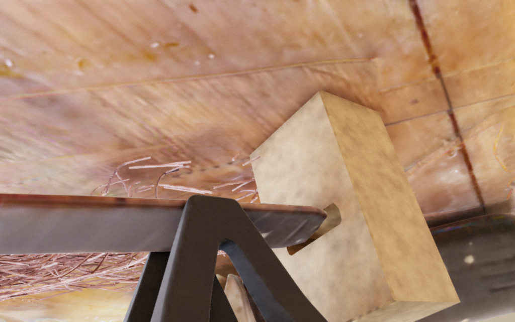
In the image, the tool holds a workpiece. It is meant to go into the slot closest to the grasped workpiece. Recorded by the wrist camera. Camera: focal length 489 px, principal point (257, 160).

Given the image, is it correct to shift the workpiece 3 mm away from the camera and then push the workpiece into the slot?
Not yet. Swing the workpiece's tail end 5.7° up in the image and 3.2° towards the camera, pivoting on its leading end. Turn it 5.8° clockwise, as seen from its tail end. Then make that move, and push it straight in.
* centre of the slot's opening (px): (311, 229)
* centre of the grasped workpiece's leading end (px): (315, 228)
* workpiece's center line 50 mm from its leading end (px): (183, 227)
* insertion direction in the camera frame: [0.78, 0.18, 0.60]
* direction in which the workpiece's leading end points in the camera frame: [0.82, 0.08, 0.56]
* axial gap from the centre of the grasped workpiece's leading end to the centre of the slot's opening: 2 mm
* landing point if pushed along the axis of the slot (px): (318, 228)
